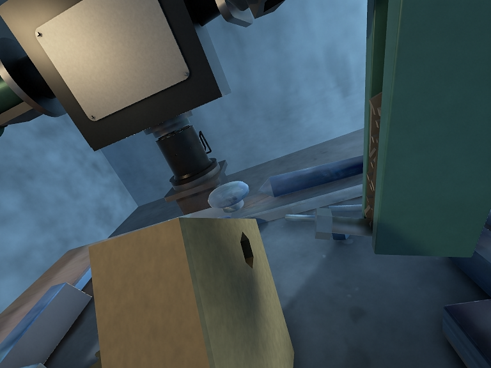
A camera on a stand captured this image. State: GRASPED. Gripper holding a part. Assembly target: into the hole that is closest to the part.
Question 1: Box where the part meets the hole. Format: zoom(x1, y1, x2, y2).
zoom(220, 148, 440, 368)
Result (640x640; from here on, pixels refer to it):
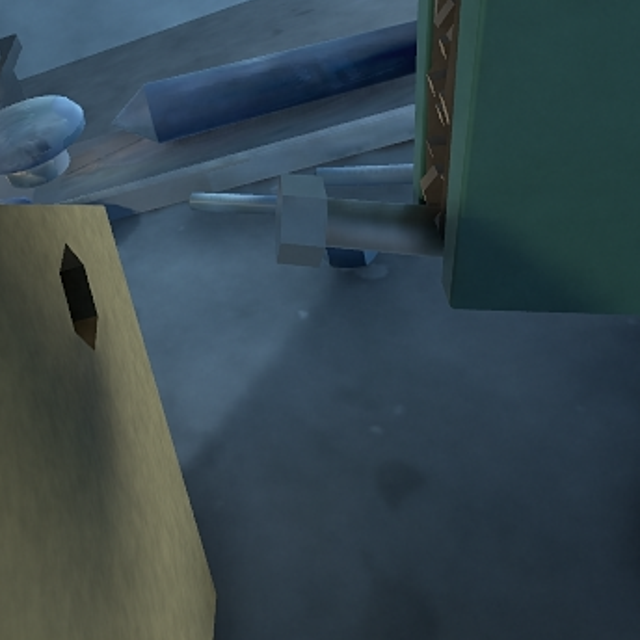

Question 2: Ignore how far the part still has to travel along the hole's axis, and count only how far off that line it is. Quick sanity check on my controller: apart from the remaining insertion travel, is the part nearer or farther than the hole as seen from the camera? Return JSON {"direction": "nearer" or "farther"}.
{"direction": "farther"}

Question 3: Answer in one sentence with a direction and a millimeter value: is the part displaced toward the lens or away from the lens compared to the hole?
It is displaced 6.7 mm away from the lens.

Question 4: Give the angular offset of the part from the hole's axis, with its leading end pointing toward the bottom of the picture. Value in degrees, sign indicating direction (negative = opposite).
-21

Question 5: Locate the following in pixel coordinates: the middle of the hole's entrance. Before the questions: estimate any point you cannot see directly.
[79, 295]

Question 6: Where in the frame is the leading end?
[278, 217]

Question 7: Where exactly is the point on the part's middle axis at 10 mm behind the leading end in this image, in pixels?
[364, 225]

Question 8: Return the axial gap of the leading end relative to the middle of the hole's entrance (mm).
25.7

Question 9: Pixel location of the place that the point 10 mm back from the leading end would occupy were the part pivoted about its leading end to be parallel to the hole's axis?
[359, 195]

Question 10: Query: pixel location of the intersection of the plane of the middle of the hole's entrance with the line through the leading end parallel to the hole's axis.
[87, 271]
